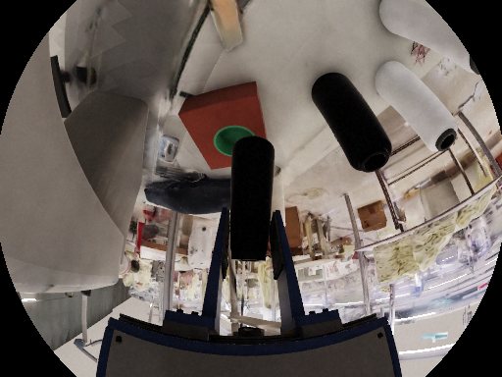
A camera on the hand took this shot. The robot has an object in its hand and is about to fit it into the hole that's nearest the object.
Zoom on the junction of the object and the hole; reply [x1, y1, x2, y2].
[130, 60, 350, 280]
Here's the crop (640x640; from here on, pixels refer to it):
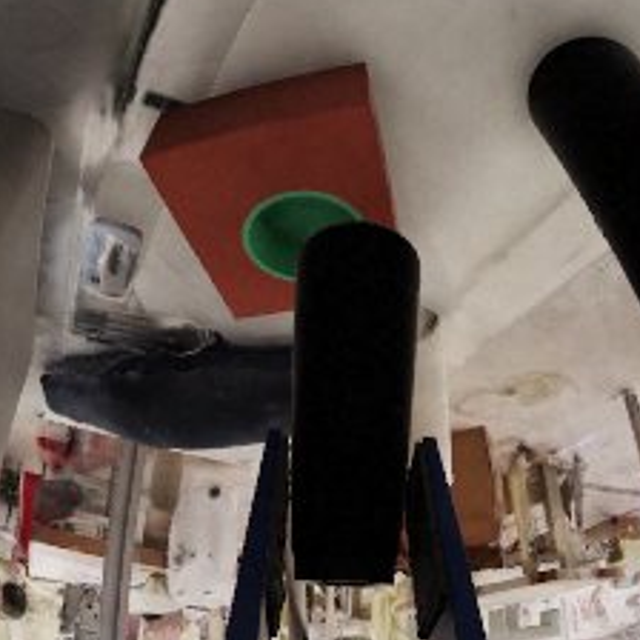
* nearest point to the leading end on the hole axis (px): (303, 277)
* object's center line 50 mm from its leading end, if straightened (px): (363, 373)
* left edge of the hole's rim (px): (248, 241)
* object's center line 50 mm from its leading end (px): (353, 379)
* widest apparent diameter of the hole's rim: 114 px
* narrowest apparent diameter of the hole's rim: 82 px
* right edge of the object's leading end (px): (416, 262)
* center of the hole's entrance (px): (305, 240)
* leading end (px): (358, 258)
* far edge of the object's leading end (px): (356, 292)
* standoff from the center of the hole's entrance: 20.9 mm

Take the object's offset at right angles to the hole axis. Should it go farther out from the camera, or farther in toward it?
Farther out from the camera, 10.4 mm.

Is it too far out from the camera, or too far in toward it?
Too far in toward the camera, 10.4 mm.

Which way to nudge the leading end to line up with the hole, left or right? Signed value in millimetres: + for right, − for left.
-20.7

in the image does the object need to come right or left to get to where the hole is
left

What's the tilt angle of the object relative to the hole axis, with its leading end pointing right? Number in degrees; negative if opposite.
3

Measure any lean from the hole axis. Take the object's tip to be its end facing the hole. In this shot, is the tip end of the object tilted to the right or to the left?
It's tilted to the right.
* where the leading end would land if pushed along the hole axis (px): (357, 221)

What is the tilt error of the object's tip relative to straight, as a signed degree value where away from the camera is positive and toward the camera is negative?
-5°

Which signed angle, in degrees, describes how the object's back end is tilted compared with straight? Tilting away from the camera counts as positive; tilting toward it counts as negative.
+5°
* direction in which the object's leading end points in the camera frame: [0.04, -0.89, 0.45]
